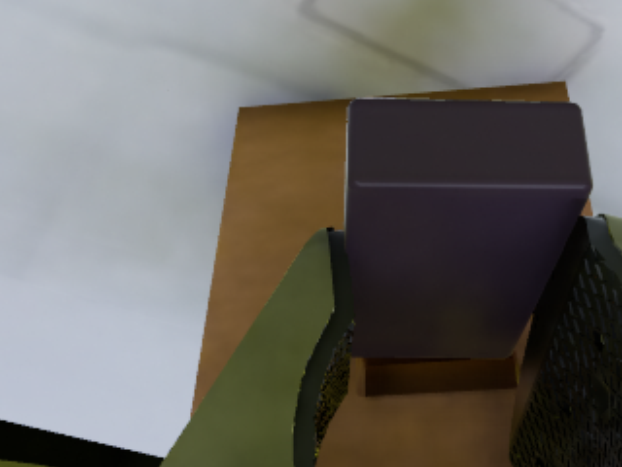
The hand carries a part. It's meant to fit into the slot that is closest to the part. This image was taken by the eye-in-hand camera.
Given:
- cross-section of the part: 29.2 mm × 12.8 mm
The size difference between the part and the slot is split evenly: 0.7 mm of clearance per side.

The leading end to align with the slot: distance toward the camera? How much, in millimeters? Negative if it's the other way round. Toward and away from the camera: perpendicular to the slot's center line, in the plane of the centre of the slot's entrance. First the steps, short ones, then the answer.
Leading end at [425, 324], slot at [436, 358]
Gap along the axis ≈ 18.0 mm
Pushed straight in, it lands at [432, 377]
Its miss has a component of 18.0 px toward the camera
Scale that way ≈ 4.72 px/mm
Offset = 18.0 / 4.72 = 3.8 mm
So: -3.8
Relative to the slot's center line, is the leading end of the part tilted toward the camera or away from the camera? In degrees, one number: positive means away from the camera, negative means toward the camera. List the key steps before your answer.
Leading end at [425, 324]
50 mm back along its center line: [459, 180]
If it were straight, that would be at [396, 120]
The difference has a component of 58.8 px toward the camera
At about 5.52 px/mm, that's 58.8 / 5.52 = 10.7 mm
Its rear end leans asin(10.7 / 50) = 12° that way, so its leading end points away from the camera
So: 12
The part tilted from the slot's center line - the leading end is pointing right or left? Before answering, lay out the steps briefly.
Leading end at [425, 324]
50 mm back along its center line: [459, 180]
If it were straight, that would be at [396, 120]
The difference has a component of 53.5 px right
At about 7.6 px/mm, that's 53.5 / 7.6 = 7.0 mm
Its rear end leans asin(7.0 / 50) = 8° that way, so its leading end points left
So: left
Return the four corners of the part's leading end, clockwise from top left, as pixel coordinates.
[341, 289], [505, 290], [511, 360], [340, 359]
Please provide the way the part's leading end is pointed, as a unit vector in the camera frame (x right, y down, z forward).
[-0.05, 0.54, 0.84]
